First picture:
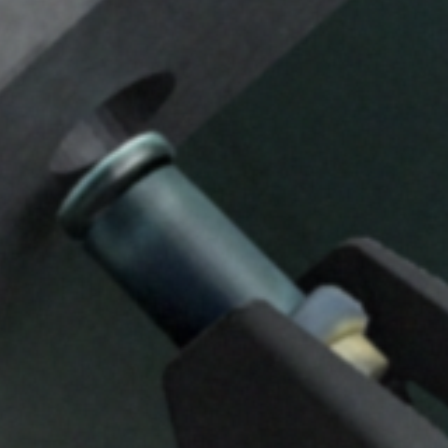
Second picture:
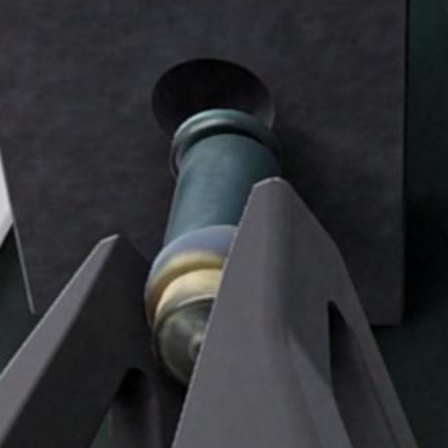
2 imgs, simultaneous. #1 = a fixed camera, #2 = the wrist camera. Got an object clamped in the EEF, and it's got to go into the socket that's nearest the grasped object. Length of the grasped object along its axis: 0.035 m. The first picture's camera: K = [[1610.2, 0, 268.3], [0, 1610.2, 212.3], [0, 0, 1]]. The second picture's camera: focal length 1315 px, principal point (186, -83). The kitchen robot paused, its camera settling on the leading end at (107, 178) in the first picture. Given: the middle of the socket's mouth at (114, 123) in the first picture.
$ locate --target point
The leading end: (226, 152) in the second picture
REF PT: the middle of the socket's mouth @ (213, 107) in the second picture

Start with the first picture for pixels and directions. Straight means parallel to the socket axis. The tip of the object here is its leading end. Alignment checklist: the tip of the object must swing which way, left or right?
right
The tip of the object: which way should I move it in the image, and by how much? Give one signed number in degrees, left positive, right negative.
-5°
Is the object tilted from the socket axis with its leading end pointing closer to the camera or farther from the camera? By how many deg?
0°
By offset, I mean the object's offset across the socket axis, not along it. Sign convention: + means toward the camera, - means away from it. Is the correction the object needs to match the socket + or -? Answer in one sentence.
The correction is +.
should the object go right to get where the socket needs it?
yes
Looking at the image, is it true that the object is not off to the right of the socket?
Yes
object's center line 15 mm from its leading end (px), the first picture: (203, 282)
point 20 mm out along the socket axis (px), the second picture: (198, 220)
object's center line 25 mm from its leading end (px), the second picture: (211, 291)
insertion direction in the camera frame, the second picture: [0.10, -0.55, 0.83]
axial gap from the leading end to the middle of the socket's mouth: 3.5 mm
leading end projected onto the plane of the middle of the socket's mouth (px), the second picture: (228, 133)
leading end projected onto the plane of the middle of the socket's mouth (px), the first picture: (87, 152)
